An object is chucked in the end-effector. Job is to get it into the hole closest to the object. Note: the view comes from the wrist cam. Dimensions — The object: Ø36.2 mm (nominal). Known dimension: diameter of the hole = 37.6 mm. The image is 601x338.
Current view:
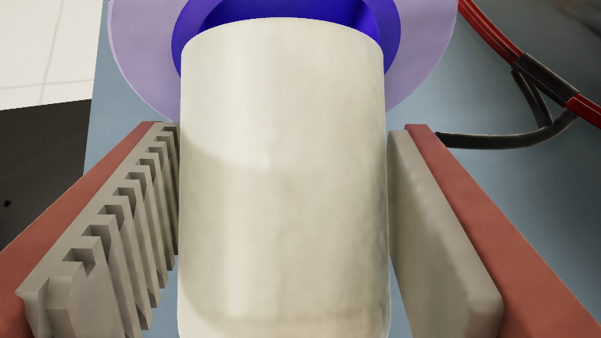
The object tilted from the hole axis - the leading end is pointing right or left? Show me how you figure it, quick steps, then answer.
Leading end at (283, 60)
30 mm back along its center line: (284, 224)
If it were straight, that would be at (302, 209)
The difference has a component of 22.1 px left
At about 6.11 px/mm, that's 22.1 / 6.11 = 3.6 mm
Its rear end leans asin(3.6 / 30) = 7° that way, so its leading end points right
So: Right

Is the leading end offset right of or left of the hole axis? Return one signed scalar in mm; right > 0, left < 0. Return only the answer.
-1.1

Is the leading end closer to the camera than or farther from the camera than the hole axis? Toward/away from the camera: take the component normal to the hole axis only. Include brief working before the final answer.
Leading end at (283, 60), hole at (288, 57)
Gap along the axis ≈ 6.9 mm
Pushed straight in, it lands at (279, 33)
Its miss has a component of 24.3 px closer to the camera
Scale that way ≈ 3.68 px/mm
Offset = 24.3 / 3.68 = 6.6 mm
So: Closer

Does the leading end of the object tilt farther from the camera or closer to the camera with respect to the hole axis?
Closer
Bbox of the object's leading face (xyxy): [181, 15, 382, 89]
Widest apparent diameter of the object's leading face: 201 px
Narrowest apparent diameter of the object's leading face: 74 px
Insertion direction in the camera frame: [-0.12, -0.87, 0.48]
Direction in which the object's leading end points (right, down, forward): [-0.01, -0.99, 0.11]
